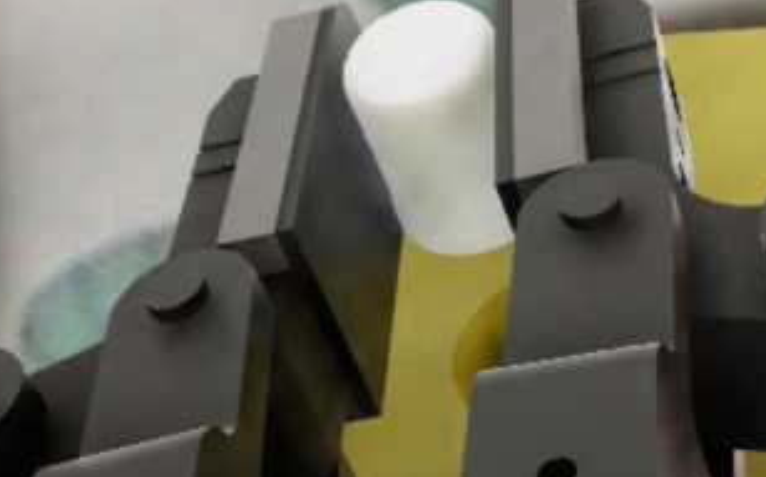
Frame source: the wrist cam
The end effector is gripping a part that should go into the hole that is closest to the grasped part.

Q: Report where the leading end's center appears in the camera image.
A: [479, 190]

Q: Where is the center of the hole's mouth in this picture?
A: [549, 345]

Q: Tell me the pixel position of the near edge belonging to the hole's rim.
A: [582, 416]

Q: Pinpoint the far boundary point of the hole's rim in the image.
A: [518, 280]

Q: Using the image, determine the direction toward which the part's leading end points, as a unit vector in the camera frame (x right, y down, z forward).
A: [0.28, 0.68, 0.67]

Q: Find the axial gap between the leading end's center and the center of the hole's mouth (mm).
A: 20

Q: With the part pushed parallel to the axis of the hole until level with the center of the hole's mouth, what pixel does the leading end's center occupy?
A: [540, 321]

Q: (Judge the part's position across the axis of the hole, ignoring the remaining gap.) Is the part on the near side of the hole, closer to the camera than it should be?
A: No

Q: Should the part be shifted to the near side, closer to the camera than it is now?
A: Yes

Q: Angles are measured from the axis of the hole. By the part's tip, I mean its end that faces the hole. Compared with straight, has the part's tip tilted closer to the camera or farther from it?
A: Farther from the camera.

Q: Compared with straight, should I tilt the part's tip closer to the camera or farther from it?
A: Closer to the camera.

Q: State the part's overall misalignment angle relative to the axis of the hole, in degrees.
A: 4
